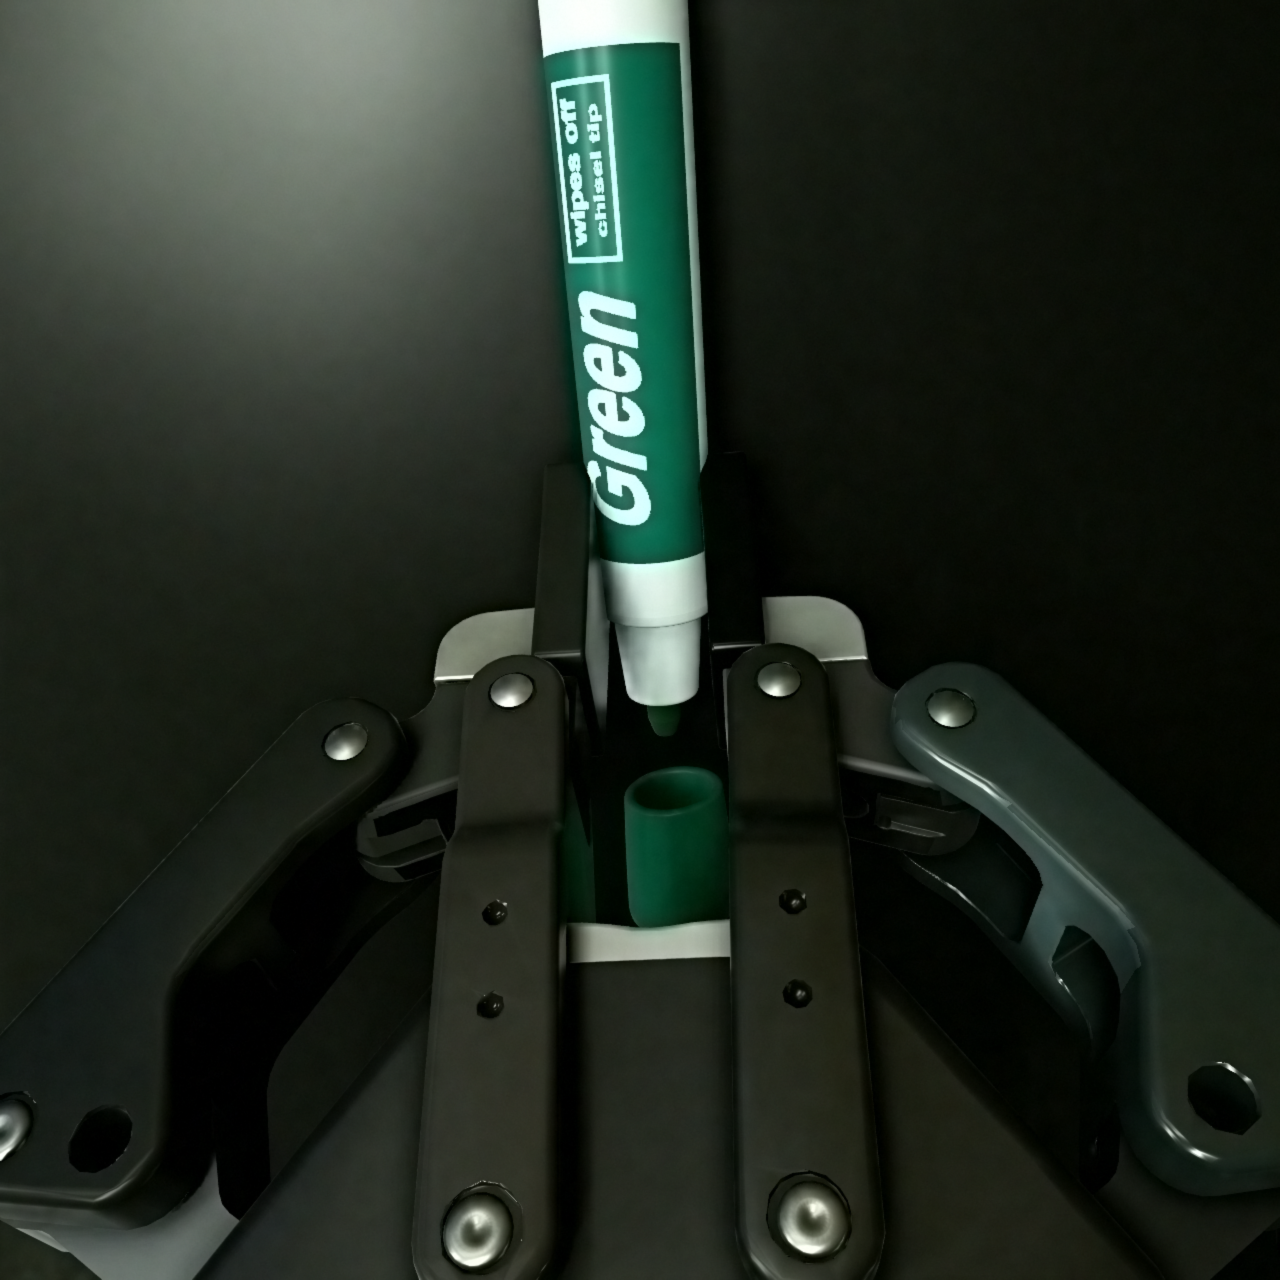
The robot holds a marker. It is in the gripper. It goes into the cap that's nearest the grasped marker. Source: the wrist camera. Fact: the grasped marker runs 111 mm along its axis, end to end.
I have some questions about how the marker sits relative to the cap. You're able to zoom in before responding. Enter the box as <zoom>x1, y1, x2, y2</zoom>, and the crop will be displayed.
<zoom>490, 540, 900, 950</zoom>
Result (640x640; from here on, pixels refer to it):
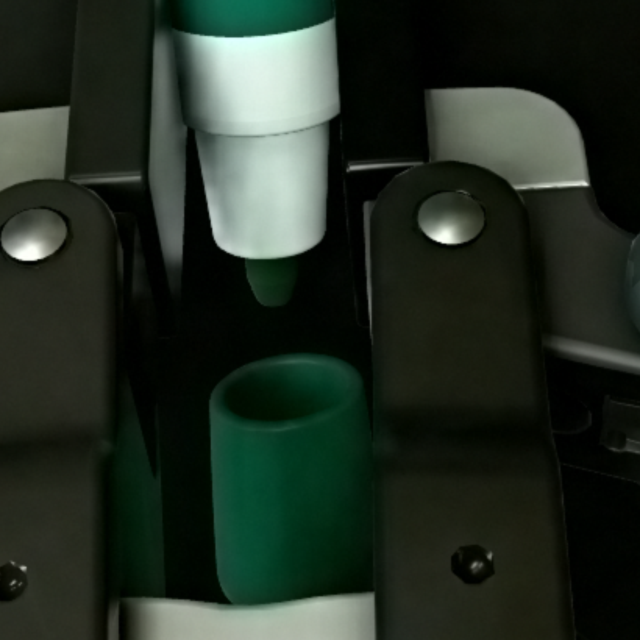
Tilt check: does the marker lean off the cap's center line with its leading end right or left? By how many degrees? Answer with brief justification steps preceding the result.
Leading end at [274, 301]
20 mm back along its center line: [260, 114]
If it were straight, that would be at [246, 114]
The difference has a component of 14.2 px right
At about 10.42 px/mm, that's 14.2 / 10.42 = 1.4 mm
Its rear end leans asin(1.4 / 20) = 4° that way, so its leading end points left
Answer: Left, 4°
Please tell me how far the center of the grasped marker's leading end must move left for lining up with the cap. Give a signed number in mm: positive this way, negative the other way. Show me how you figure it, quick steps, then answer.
Leading end at [274, 301], cap at [285, 389]
Gap along the axis ≈ 11.7 mm
Pushed straight in, it lands at [289, 403]
Its miss has a component of 2.1 px right
Scale that way ≈ 9.67 px/mm
Offset = 2.1 / 9.67 = 0.2 mm
Answer: 0.2
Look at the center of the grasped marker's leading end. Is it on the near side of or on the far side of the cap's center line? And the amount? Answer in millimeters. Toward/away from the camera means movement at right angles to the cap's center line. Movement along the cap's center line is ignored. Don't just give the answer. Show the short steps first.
Leading end at [274, 301], cap at [285, 389]
Gap along the axis ≈ 11.7 mm
Pushed straight in, it lands at [289, 403]
Its miss has a component of 15.0 px to the near side
Scale that way ≈ 4.71 px/mm
Offset = 15.0 / 4.71 = 3.2 mm
Answer: Near side, 3.2 mm
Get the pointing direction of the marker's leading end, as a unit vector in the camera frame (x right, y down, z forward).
[0.07, 0.93, 0.37]
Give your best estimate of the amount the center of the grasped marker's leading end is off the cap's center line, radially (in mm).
3.2 mm
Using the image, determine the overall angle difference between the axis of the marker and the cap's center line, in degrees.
4°
